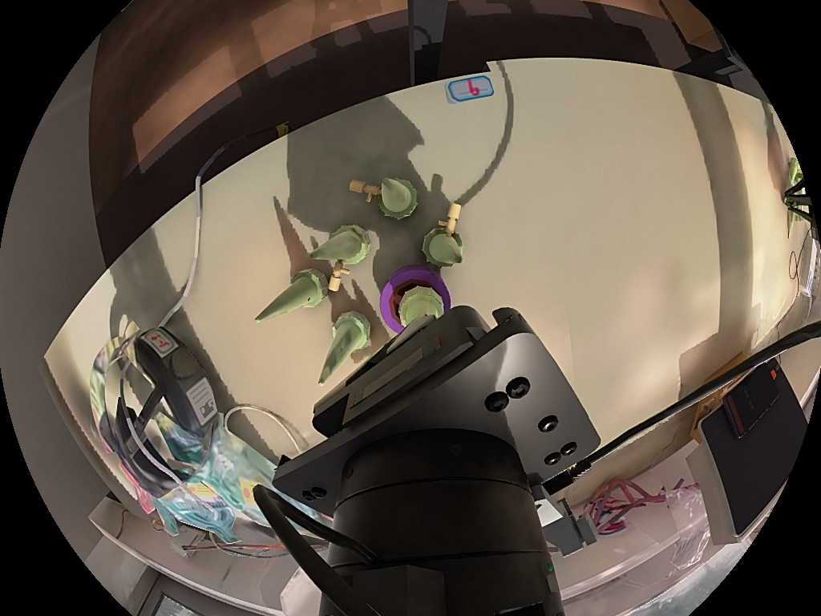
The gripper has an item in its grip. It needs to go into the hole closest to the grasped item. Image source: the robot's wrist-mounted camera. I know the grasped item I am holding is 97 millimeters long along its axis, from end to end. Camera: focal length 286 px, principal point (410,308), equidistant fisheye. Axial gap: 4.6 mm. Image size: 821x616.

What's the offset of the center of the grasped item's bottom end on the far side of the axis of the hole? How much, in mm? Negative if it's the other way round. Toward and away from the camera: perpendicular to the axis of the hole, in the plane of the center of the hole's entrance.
-0.1
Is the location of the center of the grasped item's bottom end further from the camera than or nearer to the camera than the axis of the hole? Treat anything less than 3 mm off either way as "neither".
neither
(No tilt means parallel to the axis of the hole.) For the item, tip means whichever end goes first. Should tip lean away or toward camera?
away
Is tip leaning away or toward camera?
toward
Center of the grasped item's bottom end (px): (421,306)
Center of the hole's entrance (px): (415,305)
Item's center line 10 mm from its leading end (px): (421,311)
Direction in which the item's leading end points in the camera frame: [0.01, -0.39, 0.92]
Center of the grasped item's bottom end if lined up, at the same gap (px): (415,306)
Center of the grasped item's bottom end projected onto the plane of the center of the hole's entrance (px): (421,304)
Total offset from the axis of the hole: 4.5 mm
